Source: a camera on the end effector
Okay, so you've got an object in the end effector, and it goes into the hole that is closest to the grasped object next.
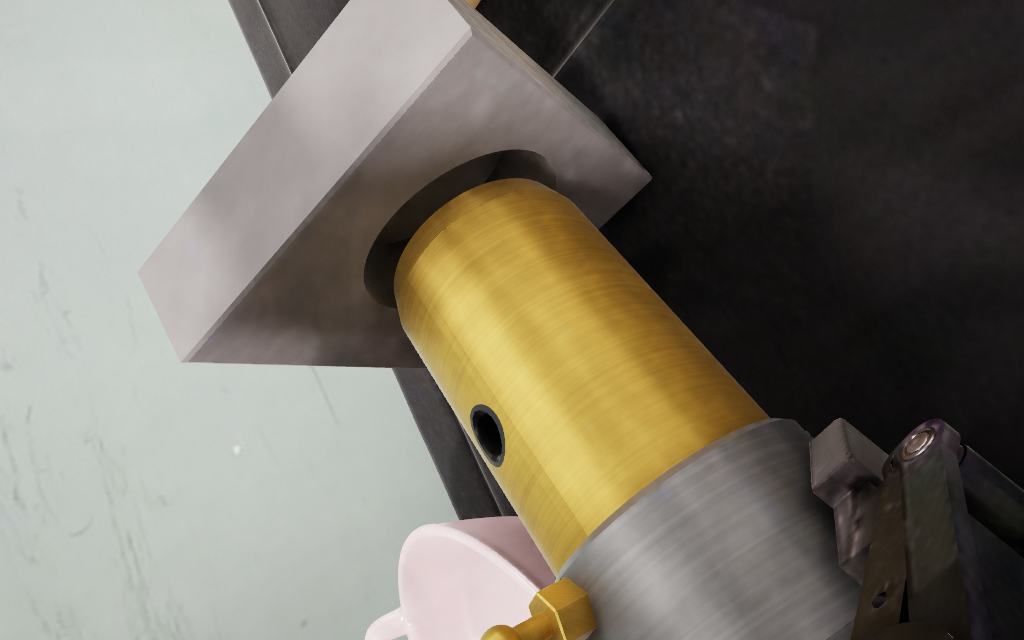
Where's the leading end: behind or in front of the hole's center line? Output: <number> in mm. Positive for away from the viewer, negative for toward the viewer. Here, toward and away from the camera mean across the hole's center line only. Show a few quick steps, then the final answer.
Leading end at x=480, y=256, hole at x=464, y=235
Gap along the axis ≈ 5.0 mm
Pushed straight in, it lands at x=470, y=242
Its miss has a component of 8.6 px away from the viewer
Scale that way ≈ 1.99 px/mm
Offset = 8.6 / 1.99 = 4.3 mm
Answer: 4.3
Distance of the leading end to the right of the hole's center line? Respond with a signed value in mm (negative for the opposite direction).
0.3
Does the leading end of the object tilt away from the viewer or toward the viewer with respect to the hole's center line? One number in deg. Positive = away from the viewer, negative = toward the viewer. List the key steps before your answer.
If it were straight, the object would be seen about 63° from end-on
It's seen about 53° from end-on
Its rear end leans 63 - 53 = 10° toward the viewer, so its leading end points away from the viewer
Answer: 10
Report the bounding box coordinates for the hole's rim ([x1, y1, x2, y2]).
[363, 149, 556, 308]
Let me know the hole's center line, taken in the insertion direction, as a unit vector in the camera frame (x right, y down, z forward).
[-0.54, -0.76, 0.36]
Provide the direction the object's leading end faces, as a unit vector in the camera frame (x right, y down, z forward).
[-0.51, -0.69, 0.52]
